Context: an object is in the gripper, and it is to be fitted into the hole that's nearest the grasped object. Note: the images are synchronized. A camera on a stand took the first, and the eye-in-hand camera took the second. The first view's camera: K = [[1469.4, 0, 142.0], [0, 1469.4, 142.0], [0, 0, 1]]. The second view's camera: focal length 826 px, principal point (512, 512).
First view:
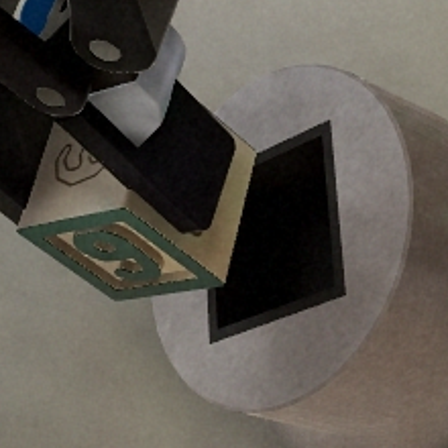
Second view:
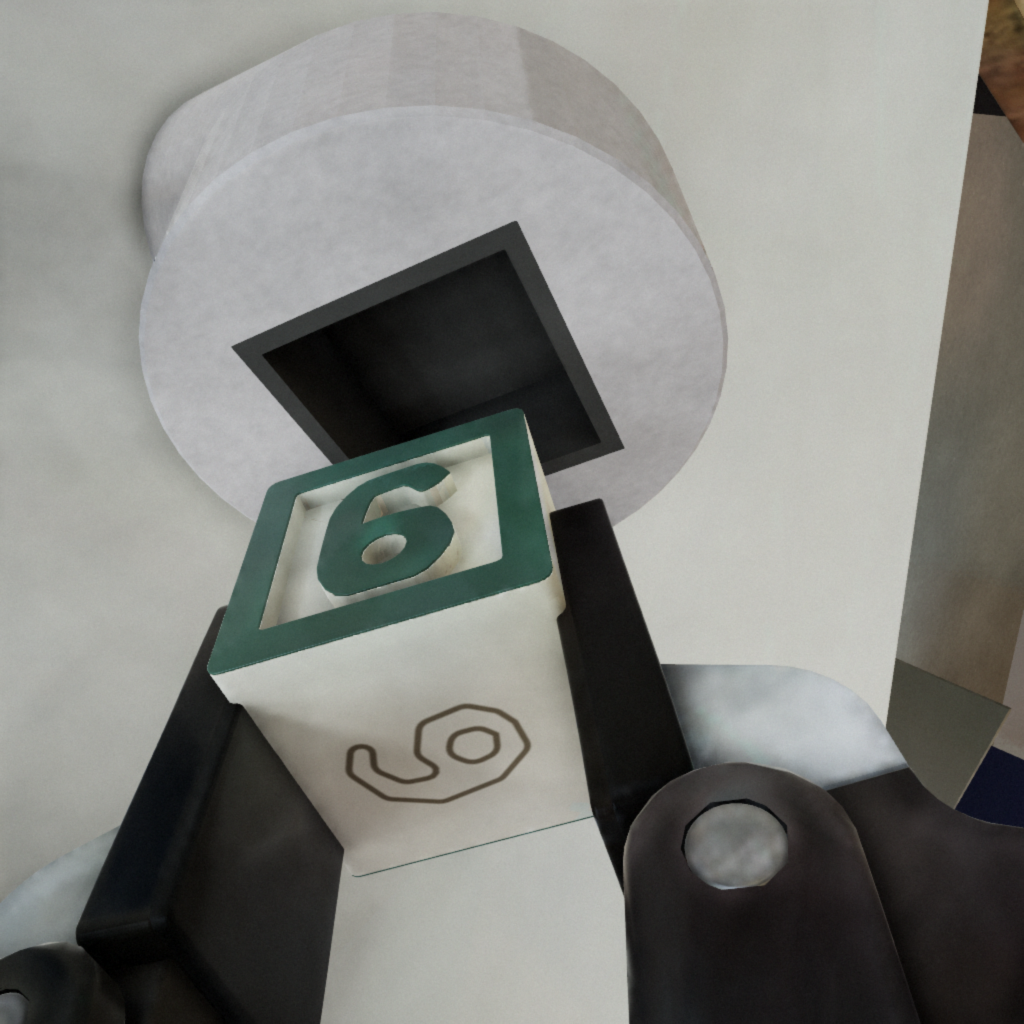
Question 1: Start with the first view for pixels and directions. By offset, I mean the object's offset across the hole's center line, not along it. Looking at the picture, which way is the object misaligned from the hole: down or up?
Down
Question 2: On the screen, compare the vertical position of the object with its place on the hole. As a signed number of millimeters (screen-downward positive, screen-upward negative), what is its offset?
+5 mm
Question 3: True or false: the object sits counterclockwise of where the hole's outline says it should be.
False.
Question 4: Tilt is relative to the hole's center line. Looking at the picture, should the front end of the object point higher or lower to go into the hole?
higher
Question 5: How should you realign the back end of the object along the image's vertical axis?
Tilt it down
